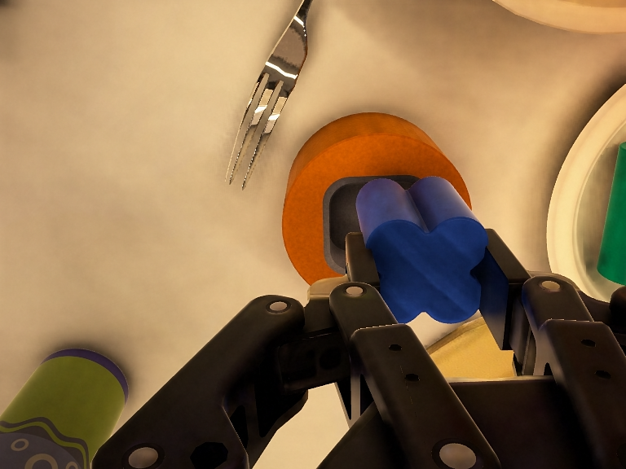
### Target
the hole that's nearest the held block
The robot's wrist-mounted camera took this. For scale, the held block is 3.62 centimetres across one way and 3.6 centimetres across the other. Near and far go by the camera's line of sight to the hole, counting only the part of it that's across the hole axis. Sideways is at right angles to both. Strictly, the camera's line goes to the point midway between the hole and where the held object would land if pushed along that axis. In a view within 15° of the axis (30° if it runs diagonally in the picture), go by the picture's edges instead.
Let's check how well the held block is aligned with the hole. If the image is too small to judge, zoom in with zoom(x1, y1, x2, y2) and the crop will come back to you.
zoom(280, 80, 570, 370)
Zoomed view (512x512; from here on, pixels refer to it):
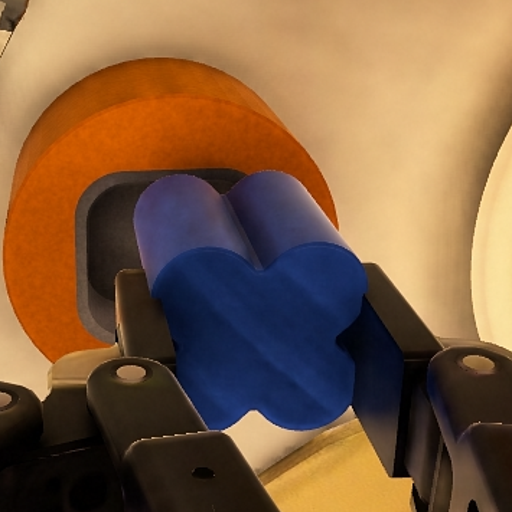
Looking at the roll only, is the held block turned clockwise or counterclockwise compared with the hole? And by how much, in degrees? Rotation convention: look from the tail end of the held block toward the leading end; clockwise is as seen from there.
1° counterclockwise
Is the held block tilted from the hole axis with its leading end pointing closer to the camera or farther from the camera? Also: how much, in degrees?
0°
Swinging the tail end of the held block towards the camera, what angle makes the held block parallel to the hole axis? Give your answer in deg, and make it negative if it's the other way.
0
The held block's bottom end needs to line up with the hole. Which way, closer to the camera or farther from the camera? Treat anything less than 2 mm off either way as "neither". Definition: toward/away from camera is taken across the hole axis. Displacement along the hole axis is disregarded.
farther
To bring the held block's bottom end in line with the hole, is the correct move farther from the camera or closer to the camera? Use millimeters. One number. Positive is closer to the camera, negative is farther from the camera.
-4.4
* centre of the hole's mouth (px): [170, 260]
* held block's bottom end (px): [220, 254]
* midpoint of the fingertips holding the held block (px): [240, 309]
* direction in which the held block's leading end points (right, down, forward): [0.00, -0.41, 0.91]
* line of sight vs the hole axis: 24°
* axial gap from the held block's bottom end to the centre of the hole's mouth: 15.0 mm
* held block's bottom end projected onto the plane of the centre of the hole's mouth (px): [209, 228]
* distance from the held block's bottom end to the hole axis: 11.4 mm
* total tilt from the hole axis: 1°
